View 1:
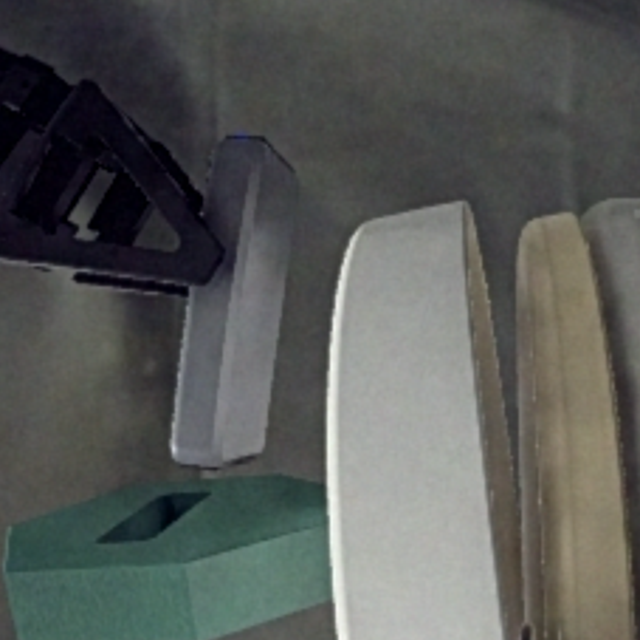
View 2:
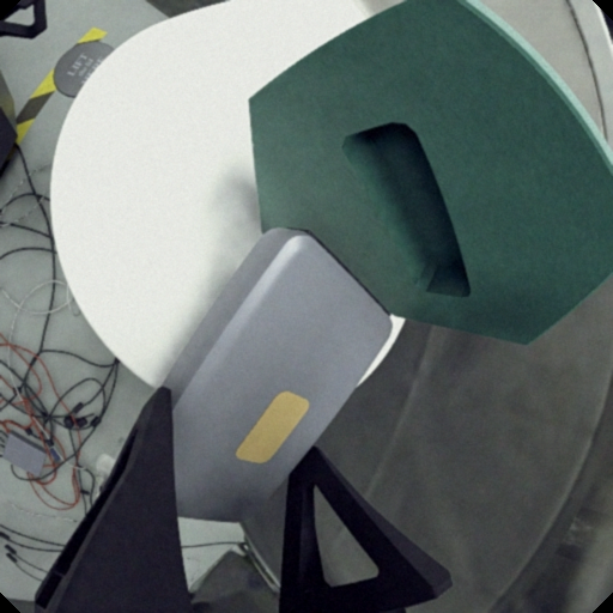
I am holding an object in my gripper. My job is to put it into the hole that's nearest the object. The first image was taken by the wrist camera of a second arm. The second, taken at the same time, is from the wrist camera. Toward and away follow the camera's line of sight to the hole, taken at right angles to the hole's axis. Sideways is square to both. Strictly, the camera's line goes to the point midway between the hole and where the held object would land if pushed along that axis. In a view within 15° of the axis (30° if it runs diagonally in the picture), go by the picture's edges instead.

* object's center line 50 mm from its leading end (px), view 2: (265, 389)
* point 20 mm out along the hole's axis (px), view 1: (148, 463)
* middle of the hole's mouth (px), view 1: (156, 515)
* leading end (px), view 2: (345, 274)
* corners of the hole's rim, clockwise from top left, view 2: (336, 139), (408, 117), (473, 299), (417, 290)
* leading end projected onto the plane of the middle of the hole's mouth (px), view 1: (224, 505)
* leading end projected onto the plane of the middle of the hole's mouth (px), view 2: (366, 243)

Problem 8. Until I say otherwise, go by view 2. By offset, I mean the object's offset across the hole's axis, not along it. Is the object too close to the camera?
No.

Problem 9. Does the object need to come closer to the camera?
Yes.
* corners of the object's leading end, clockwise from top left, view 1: (176, 466), (221, 456), (256, 460), (216, 471)
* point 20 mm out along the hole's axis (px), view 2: (391, 271)

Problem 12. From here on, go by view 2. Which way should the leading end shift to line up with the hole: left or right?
right

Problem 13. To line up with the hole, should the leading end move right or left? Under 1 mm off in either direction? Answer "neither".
right
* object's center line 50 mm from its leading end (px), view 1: (234, 330)
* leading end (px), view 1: (219, 463)

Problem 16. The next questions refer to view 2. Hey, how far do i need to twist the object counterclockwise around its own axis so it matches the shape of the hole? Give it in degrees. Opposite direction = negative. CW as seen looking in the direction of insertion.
-1
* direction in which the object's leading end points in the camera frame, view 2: [0.57, -0.82, 0.07]
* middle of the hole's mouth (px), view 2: (417, 225)

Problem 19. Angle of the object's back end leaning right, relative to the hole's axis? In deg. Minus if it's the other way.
-1

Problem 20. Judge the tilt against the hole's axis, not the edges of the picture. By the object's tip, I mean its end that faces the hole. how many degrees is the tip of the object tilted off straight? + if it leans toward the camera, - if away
+14°
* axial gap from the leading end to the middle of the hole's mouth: 16 mm

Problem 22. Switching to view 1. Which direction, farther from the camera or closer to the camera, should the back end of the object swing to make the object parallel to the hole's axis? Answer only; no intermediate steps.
closer

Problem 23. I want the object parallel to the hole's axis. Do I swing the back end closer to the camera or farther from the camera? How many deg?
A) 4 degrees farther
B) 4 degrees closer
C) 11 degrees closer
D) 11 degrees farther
B
